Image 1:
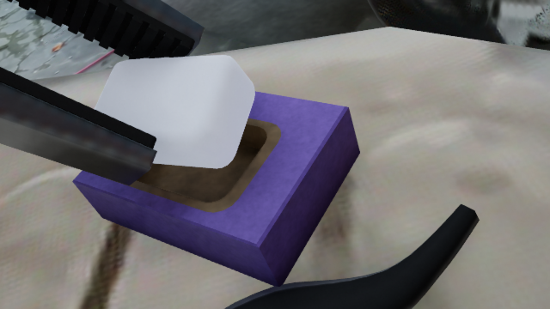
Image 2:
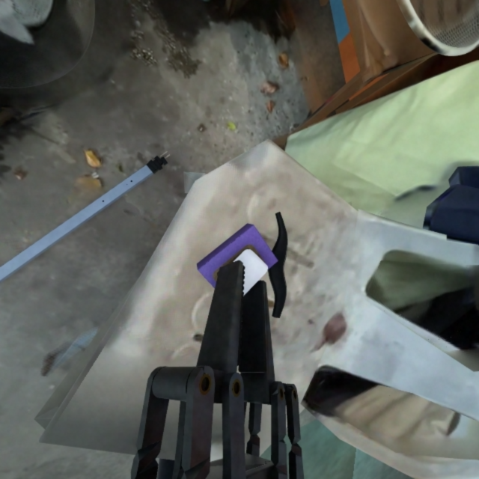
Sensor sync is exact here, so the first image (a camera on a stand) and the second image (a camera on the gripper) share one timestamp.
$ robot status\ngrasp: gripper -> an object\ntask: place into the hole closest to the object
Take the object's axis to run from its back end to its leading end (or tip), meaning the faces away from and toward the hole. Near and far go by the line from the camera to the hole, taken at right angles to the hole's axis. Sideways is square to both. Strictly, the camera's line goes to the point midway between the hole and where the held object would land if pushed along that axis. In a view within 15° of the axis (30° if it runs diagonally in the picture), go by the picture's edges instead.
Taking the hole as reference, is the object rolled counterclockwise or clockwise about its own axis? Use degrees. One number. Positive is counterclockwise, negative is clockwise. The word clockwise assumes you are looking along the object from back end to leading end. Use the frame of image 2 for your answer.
9
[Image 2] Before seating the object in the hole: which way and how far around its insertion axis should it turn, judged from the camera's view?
clockwise 9°
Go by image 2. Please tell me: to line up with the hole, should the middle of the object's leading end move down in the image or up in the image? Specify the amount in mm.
Down, 2.9 mm
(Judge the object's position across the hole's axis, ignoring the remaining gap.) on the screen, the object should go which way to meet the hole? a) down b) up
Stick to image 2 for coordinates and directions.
a
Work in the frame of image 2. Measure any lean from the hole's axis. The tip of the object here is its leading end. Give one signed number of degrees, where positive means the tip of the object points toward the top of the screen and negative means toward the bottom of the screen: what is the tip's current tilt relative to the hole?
13
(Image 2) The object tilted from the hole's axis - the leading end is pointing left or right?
Left
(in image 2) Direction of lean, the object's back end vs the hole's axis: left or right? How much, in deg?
Right, 8°
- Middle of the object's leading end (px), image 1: (186, 125)
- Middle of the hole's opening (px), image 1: (187, 150)
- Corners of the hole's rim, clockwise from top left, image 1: (163, 106), (274, 130), (218, 207), (105, 170)
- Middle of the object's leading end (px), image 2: (239, 269)
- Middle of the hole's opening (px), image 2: (240, 270)
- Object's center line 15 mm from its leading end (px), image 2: (246, 279)
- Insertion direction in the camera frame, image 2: [-0.29, -0.17, 0.94]
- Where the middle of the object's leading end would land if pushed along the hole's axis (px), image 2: (237, 267)
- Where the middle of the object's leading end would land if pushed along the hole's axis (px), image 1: (194, 141)
